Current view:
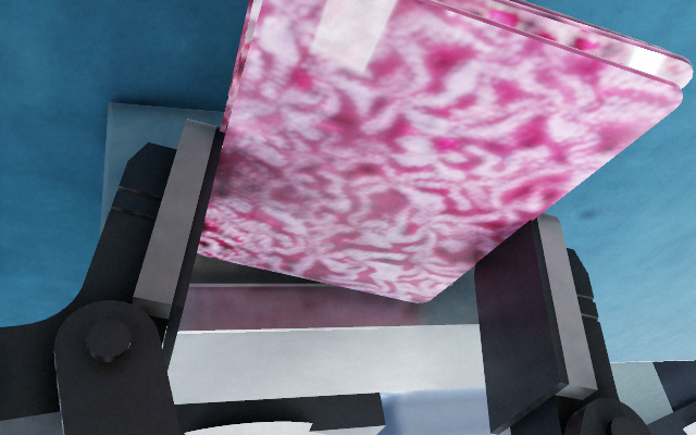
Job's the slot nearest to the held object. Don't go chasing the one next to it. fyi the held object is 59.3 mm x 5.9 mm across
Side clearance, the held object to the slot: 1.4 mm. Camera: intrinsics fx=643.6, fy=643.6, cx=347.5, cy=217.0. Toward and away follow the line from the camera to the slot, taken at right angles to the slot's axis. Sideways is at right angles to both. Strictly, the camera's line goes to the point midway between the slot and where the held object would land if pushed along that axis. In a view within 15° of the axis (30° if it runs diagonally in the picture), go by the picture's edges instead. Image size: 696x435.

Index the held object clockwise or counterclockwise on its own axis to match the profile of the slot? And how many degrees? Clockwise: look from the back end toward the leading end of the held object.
Counterclockwise, 13°
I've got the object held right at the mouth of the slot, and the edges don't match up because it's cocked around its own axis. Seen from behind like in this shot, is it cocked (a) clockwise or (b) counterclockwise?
a
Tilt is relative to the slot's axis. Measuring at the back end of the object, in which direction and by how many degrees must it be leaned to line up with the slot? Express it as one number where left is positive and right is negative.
+4°
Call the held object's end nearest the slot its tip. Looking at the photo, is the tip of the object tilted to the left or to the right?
To the left.
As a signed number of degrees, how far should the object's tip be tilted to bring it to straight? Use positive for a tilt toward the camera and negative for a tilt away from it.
+7°
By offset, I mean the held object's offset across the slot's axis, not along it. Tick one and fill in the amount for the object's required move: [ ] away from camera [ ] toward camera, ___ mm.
Away from camera, 1.7 mm
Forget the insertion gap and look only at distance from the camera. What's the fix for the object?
Move it away from the camera.
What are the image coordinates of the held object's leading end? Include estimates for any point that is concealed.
[315, 269]
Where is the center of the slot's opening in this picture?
[315, 267]
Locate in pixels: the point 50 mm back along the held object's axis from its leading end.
[389, 162]
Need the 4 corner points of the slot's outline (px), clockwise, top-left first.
[182, 249], [426, 253], [434, 283], [183, 283]
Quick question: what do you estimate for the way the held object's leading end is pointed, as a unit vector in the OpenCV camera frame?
[-0.30, 0.44, 0.85]
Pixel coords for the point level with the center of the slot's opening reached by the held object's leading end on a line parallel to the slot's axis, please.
[313, 273]
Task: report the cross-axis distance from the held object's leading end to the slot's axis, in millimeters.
1.7 mm
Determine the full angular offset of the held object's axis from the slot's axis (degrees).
8°
